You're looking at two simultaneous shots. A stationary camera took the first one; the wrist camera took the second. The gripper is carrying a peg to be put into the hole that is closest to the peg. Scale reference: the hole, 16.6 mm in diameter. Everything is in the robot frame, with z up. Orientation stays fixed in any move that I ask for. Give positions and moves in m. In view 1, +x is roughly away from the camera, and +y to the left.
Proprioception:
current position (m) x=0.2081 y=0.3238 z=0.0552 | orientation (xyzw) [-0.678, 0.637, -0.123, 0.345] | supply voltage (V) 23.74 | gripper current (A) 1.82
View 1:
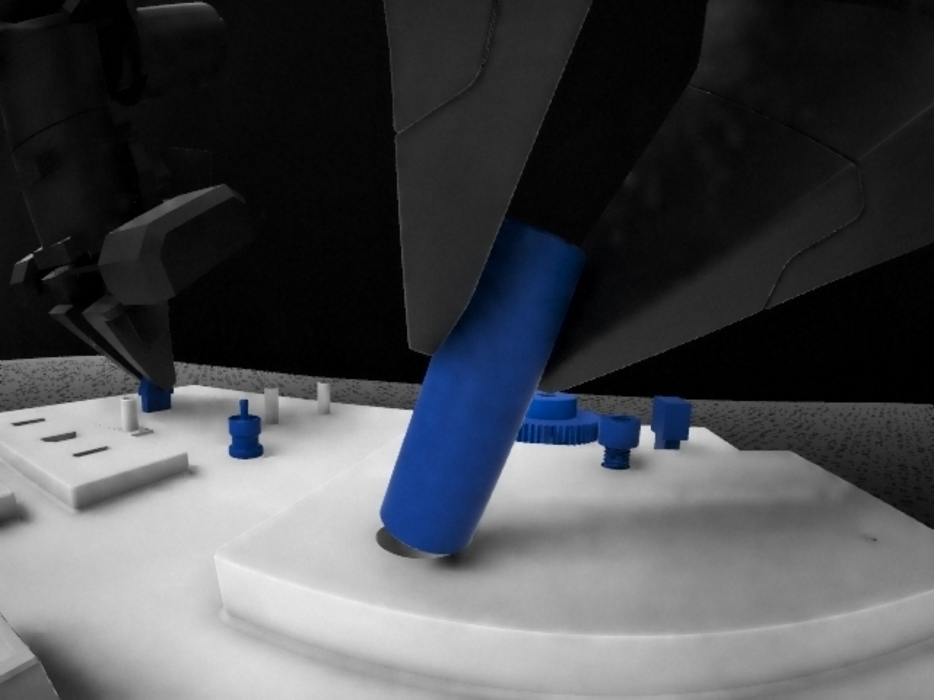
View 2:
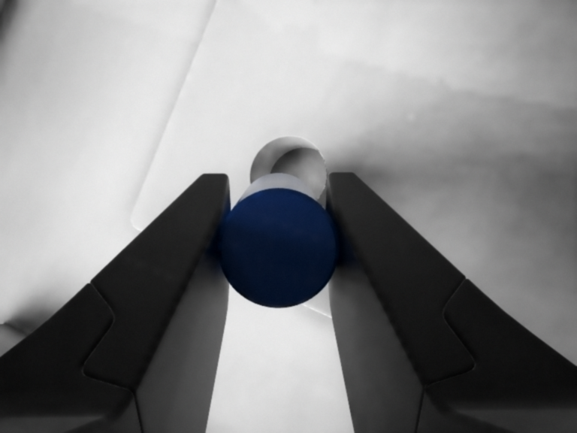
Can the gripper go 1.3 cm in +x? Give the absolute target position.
x=0.2211 y=0.3238 z=0.0552
